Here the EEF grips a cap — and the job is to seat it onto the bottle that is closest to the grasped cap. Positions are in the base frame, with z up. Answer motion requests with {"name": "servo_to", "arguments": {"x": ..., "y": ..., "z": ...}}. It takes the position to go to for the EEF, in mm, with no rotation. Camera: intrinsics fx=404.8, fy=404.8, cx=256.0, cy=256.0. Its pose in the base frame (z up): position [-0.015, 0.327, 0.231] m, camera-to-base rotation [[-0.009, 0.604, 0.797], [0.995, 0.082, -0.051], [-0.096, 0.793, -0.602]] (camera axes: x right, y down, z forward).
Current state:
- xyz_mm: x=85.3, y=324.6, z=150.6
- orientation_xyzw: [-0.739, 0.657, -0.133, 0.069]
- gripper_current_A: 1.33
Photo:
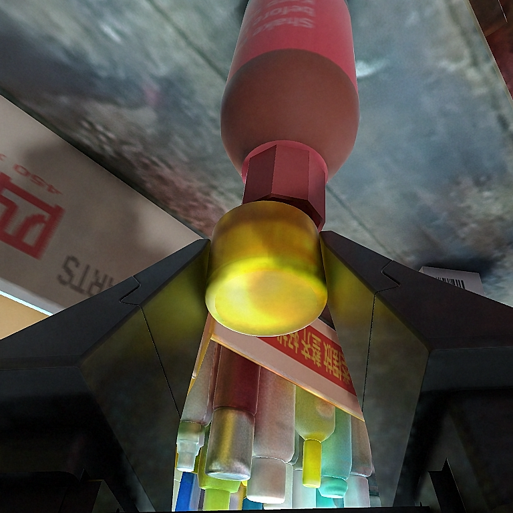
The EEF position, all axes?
x=85.3, y=324.6, z=150.6
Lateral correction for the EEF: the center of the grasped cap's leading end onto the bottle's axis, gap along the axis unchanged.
{"name": "servo_to", "arguments": {"x": 83.6, "y": 329.0, "z": 150.6}}
